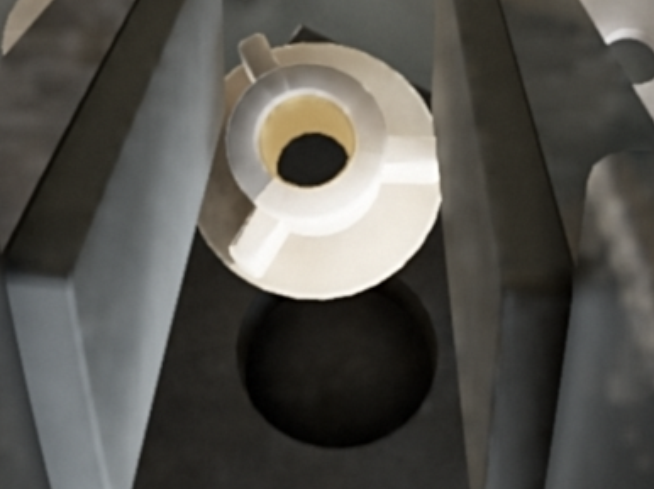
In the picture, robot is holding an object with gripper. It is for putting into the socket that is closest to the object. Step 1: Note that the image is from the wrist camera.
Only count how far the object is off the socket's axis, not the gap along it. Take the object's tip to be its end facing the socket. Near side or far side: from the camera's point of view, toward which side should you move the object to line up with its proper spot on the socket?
Near side

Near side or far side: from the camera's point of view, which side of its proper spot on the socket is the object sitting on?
Far side

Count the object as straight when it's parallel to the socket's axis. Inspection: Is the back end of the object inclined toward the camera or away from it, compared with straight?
The back end is inclined 17° toward the camera.

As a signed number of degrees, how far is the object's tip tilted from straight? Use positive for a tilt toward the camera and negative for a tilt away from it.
-17°

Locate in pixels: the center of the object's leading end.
[314, 171]

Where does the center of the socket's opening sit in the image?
[336, 350]

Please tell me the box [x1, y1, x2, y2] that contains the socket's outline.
[235, 258, 437, 448]

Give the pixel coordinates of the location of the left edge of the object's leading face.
[188, 180]

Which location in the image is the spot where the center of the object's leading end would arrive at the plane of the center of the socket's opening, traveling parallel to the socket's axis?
[326, 294]

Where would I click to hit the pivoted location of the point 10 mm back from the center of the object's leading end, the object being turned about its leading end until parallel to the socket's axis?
[310, 123]
